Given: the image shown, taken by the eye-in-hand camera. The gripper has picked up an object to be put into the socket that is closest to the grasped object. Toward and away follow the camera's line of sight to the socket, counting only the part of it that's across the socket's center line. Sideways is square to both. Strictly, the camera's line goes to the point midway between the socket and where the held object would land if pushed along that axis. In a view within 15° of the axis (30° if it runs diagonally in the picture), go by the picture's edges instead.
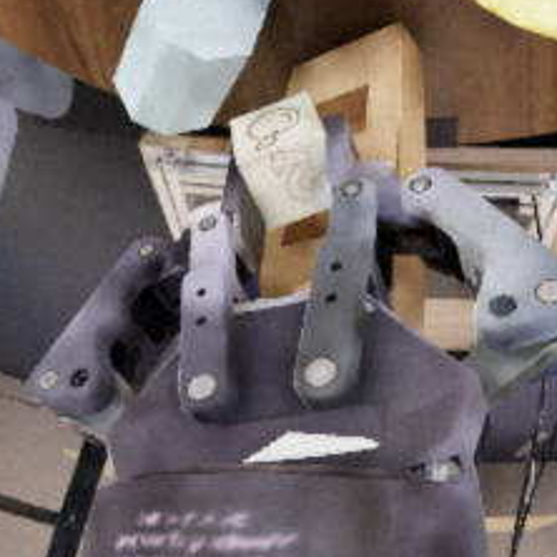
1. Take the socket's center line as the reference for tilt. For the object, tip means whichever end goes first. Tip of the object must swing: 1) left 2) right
2
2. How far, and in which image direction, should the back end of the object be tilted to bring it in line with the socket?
14.6° to the left
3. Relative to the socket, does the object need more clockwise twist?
Yes.
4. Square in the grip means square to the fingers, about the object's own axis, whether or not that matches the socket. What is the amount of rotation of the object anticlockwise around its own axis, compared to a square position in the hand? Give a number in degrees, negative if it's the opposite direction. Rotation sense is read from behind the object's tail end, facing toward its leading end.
11.3
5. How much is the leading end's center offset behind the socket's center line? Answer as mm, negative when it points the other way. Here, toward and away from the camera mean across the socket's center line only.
-1
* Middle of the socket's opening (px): (322, 204)
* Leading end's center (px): (301, 191)
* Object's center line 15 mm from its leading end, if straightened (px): (278, 164)
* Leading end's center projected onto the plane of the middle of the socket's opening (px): (318, 210)
